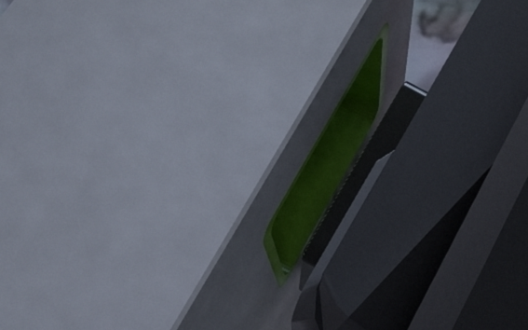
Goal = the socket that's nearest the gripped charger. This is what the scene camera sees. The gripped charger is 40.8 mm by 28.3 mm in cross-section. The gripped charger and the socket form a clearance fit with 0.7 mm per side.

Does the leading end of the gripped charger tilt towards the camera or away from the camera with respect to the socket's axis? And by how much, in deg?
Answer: 5° towards
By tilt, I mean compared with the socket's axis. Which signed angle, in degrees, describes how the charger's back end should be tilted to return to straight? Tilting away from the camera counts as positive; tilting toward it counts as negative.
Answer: -5°
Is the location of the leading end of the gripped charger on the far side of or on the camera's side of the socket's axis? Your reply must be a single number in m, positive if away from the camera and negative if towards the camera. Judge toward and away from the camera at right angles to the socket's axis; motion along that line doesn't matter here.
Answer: 0.0071
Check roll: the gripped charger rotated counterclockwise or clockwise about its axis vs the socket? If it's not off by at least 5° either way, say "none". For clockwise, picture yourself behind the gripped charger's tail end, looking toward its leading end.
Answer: none
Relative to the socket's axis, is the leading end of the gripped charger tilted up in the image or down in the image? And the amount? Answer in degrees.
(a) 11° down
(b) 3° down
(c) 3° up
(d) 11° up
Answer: c
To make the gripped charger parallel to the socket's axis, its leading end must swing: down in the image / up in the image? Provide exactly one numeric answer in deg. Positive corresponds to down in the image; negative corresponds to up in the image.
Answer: 3
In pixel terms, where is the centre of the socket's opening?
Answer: (331, 161)
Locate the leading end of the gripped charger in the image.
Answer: (349, 188)
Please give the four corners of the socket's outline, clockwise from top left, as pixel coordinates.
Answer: (383, 30), (378, 111), (285, 279), (269, 228)
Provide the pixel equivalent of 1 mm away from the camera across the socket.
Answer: 1.2
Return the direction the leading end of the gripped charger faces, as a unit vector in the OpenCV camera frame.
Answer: [-0.88, -0.48, 0.07]
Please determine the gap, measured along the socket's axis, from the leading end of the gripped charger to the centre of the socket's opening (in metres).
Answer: 0.0038
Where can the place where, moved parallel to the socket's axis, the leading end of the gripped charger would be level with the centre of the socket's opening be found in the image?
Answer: (331, 180)
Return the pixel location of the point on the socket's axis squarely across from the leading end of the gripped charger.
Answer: (349, 169)
